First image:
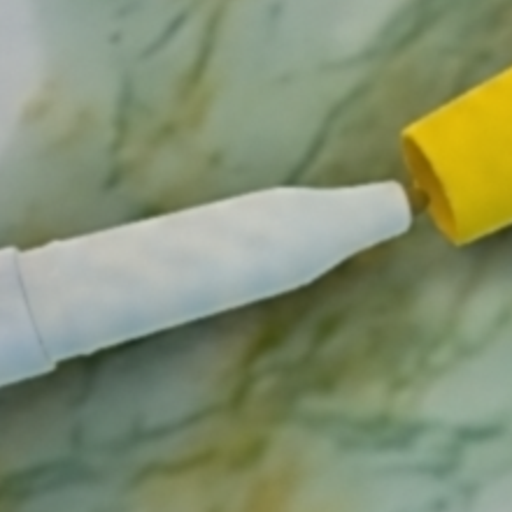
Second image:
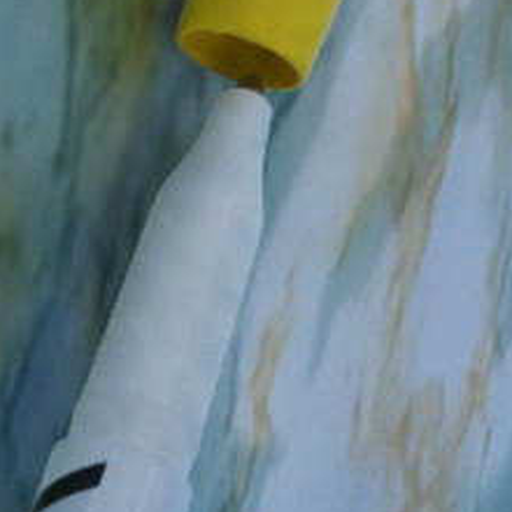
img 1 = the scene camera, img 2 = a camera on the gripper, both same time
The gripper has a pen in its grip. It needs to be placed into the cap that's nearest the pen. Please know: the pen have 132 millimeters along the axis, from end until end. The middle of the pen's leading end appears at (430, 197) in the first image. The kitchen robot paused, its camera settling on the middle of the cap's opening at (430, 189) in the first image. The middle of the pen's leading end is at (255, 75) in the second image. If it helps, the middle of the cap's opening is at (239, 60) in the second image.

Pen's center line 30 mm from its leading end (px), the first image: (69, 298)
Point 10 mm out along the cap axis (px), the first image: (323, 243)
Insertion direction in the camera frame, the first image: [0.88, -0.46, 0.07]
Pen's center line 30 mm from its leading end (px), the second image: (135, 432)
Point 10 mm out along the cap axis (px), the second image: (195, 179)
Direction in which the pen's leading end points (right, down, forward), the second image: [0.30, -0.86, 0.41]
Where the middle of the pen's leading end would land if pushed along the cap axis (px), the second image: (258, 68)
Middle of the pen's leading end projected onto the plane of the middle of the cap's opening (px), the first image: (436, 194)
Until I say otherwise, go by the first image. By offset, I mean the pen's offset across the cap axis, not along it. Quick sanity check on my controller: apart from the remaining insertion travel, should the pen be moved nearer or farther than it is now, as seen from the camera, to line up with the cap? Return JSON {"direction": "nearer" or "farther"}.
{"direction": "farther"}
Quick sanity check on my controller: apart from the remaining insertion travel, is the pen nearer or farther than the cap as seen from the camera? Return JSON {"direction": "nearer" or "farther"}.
{"direction": "nearer"}
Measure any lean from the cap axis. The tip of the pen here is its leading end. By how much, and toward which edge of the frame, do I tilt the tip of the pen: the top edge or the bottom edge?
11° toward the top edge
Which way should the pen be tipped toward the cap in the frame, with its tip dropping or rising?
rising
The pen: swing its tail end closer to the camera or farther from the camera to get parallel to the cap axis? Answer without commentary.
Farther
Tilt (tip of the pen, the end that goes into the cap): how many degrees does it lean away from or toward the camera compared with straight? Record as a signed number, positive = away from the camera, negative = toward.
3°
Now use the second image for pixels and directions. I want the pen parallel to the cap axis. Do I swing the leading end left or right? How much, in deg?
Right, 1 deg
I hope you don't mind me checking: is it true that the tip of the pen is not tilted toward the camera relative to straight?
Yes
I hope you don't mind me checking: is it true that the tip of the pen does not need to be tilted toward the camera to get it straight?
No
